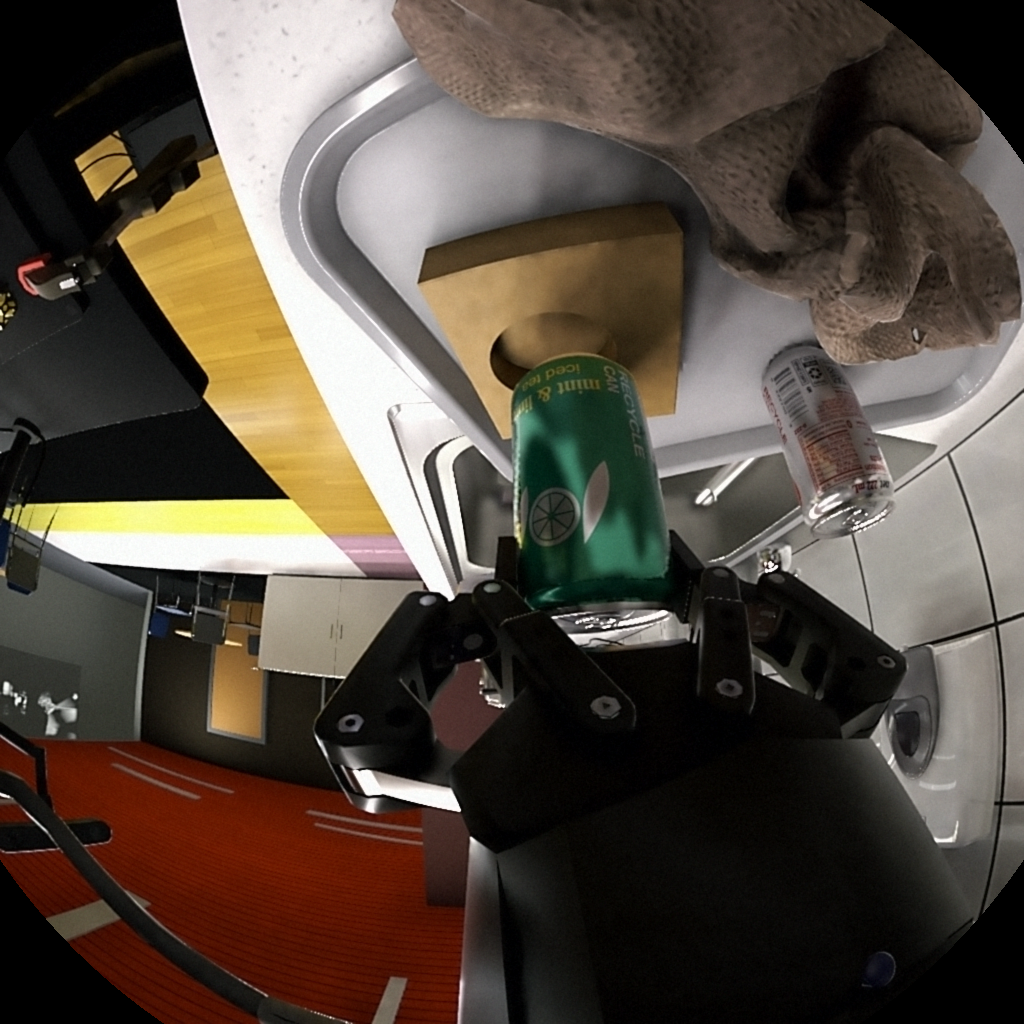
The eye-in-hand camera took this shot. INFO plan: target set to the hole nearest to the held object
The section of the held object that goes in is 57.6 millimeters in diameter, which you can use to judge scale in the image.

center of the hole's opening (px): (553, 359)
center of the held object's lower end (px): (573, 387)
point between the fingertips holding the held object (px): (585, 550)
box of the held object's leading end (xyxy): [522, 350, 624, 417]
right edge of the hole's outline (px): (616, 354)
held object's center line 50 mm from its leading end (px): (586, 484)
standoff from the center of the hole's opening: 1.42 cm
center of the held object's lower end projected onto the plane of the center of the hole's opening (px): (570, 364)
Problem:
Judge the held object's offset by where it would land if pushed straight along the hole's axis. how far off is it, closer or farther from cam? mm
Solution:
farther, 4.4 mm
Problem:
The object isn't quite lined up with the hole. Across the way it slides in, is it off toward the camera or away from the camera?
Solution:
away
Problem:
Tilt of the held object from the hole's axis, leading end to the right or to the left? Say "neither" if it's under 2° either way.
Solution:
neither
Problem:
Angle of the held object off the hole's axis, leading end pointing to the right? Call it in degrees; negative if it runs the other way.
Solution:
-0.5
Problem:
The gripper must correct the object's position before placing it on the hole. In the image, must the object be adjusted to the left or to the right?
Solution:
To the left
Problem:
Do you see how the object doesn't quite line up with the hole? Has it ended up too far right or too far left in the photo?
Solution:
It's ended up too far right.
